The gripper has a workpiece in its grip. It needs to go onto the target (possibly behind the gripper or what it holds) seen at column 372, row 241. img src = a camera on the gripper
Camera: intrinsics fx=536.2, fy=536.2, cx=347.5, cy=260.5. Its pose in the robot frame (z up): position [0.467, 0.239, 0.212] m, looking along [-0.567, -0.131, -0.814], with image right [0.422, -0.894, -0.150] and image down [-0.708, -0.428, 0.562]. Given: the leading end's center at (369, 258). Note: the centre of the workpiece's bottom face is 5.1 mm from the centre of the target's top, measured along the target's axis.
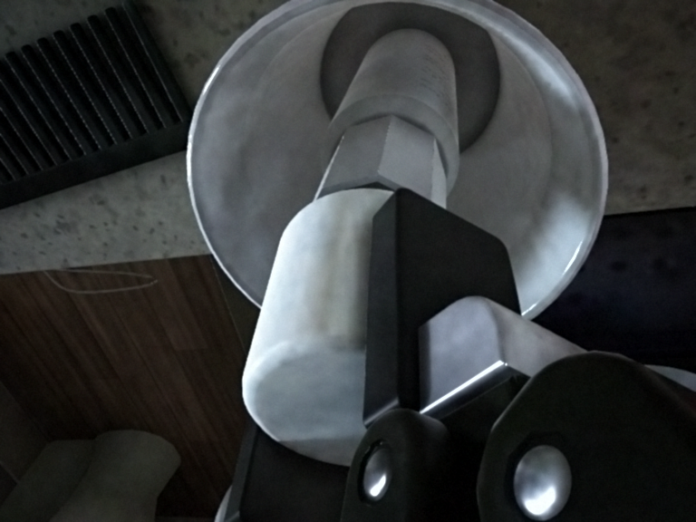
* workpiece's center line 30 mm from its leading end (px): (355, 392)
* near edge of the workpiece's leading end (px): (386, 185)
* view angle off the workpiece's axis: 42 degrees
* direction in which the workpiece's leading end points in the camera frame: [0.10, -0.67, 0.74]
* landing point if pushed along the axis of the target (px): (372, 244)
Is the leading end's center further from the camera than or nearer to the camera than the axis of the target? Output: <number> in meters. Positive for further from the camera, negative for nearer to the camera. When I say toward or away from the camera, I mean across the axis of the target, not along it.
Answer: 0.001
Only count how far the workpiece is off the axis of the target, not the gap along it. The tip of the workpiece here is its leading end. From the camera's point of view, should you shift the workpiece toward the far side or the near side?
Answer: The near side
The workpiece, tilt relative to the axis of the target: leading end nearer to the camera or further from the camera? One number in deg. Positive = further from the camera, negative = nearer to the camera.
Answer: -7
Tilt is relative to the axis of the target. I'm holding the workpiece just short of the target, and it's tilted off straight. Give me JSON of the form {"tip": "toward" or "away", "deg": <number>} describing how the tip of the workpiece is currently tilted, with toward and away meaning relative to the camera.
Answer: {"tip": "toward", "deg": 7}
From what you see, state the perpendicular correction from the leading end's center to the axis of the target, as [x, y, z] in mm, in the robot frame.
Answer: [0.7, 0.4, 0.0]
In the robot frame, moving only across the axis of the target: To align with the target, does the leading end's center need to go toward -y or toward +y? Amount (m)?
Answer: 0.000 m
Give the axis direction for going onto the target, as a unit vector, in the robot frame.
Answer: [0.00, 0.00, -1.00]
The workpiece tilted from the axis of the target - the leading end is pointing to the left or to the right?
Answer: left
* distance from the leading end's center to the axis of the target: 0.001 m
